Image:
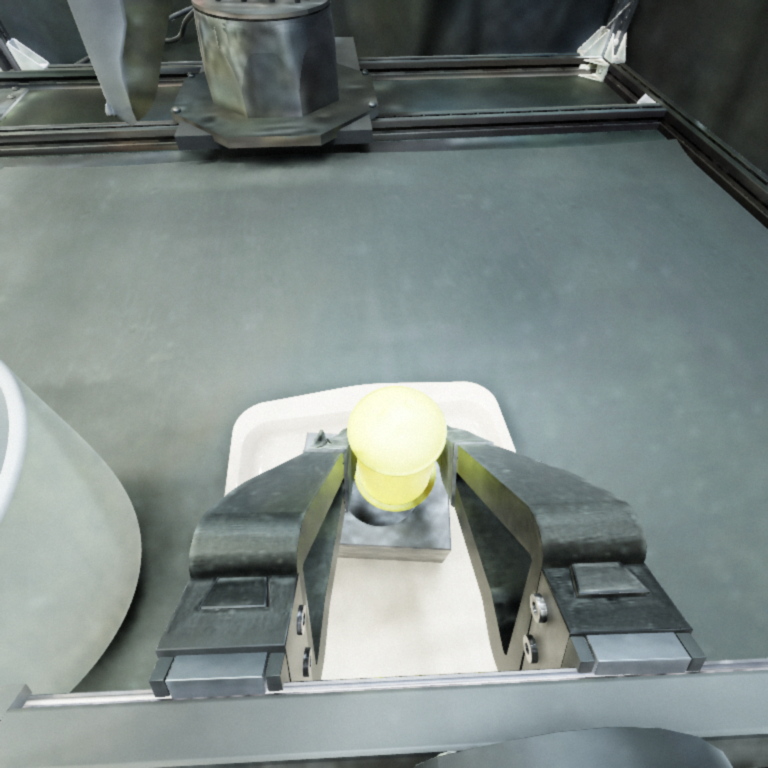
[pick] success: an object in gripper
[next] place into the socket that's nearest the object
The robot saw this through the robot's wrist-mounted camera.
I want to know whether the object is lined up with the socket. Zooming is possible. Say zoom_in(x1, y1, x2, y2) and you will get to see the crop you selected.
zoom_in(270, 350, 460, 540)
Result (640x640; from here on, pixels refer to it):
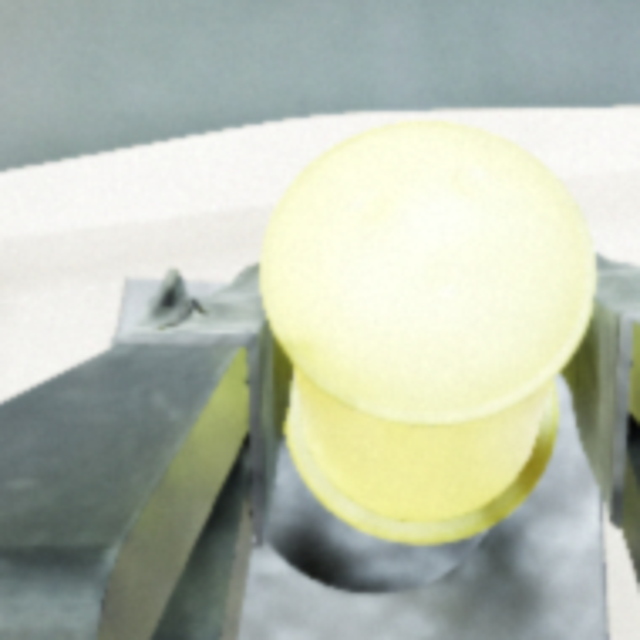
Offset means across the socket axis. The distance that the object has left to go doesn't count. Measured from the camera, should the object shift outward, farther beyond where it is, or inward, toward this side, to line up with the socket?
Inward
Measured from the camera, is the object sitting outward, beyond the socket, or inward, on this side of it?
Outward
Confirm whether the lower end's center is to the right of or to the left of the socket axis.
Right
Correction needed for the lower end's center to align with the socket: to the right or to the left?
Left
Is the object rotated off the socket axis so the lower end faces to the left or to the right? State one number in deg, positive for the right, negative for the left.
1
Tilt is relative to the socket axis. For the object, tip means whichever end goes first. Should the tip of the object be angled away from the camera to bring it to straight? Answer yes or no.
no
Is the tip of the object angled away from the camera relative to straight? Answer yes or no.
yes
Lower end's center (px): (420, 406)
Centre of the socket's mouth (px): (373, 458)
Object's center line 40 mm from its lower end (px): (427, 266)
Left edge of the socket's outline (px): (242, 449)
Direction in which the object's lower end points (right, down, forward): [0.00, 0.53, 0.85]
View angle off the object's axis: 20 degrees
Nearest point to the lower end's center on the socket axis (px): (374, 418)
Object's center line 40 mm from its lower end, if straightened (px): (436, 253)
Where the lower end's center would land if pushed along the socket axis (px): (416, 447)
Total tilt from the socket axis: 3 degrees
